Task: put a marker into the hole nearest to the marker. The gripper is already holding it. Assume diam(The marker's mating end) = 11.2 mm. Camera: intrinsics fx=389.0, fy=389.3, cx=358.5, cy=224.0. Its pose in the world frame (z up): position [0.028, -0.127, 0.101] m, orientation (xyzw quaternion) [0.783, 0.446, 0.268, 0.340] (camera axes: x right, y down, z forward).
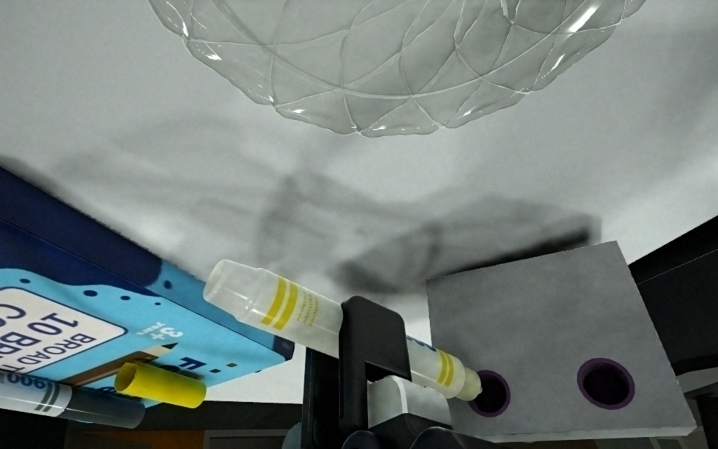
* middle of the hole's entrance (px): [487, 392]
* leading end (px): [480, 390]
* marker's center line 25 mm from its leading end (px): [438, 372]
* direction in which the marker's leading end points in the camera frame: [0.75, 0.46, 0.47]
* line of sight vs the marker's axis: 37°
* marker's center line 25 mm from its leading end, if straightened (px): [463, 374]
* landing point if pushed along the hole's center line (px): [487, 396]
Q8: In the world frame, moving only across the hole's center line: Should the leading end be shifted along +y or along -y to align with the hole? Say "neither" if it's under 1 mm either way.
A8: neither
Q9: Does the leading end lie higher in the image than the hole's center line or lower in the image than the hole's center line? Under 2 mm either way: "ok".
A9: ok
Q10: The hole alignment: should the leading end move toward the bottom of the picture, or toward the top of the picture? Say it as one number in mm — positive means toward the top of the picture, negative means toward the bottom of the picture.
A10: 1.4
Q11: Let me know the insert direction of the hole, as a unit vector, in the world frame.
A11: [1.00, 0.00, 0.00]
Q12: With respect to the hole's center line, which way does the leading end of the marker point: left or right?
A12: right
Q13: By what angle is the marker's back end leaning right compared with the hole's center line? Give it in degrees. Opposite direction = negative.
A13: -22
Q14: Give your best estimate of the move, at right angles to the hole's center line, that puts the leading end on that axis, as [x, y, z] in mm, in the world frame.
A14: [0.0, 0.3, -1.3]
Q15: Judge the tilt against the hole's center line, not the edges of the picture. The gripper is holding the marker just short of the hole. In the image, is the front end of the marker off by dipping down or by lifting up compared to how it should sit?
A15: down
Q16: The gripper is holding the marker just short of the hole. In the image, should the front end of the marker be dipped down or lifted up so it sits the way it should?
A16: up
